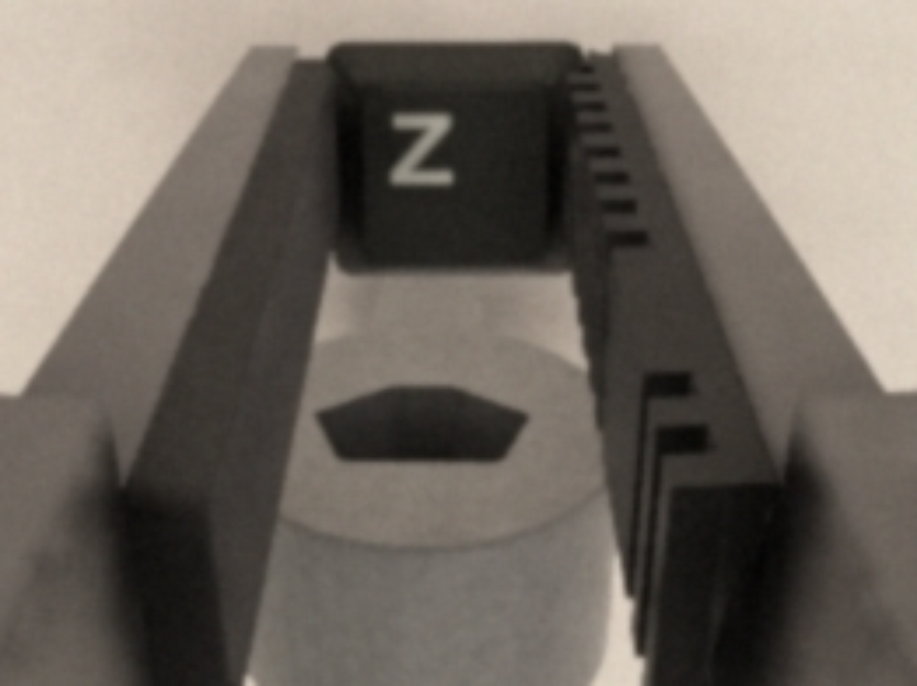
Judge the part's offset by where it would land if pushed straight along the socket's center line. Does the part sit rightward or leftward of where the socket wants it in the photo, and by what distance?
Rightward, 2.8 mm

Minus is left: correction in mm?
-2.8 mm

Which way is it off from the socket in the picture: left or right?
Right

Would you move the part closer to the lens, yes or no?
No

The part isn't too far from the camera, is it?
No, it isn't.
